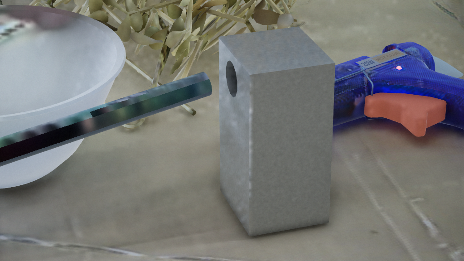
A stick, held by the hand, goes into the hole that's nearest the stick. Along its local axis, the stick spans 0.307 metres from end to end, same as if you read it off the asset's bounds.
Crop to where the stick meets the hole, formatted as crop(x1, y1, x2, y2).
crop(130, 10, 270, 150)
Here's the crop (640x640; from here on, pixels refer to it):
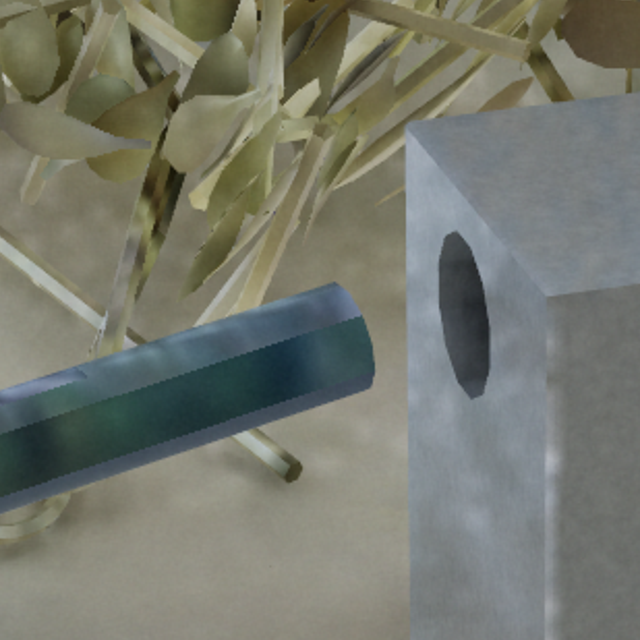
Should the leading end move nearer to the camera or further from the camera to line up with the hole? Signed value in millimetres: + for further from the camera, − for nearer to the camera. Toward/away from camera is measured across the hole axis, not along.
-5
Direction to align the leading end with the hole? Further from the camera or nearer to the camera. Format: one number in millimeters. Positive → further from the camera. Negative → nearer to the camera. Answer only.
-5
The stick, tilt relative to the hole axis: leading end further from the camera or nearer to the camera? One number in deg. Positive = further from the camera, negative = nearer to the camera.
7
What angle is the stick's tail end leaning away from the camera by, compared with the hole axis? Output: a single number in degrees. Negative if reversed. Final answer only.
-7
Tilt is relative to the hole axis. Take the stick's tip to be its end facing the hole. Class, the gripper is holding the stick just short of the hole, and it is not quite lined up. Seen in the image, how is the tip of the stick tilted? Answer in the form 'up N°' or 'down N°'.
up 10°
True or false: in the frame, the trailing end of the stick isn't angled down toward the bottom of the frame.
False
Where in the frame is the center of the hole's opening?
(463, 315)
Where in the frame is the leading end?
(347, 337)
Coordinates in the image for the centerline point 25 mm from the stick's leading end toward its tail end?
(95, 420)
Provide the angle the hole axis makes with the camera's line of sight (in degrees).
74°
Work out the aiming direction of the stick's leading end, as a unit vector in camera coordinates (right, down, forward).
[0.87, -0.31, 0.38]
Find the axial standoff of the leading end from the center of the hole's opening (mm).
10 mm
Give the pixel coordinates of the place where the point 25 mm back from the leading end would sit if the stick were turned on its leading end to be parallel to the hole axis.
(75, 374)
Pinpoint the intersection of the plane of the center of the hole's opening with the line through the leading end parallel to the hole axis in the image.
(449, 322)
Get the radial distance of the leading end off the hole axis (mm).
5 mm
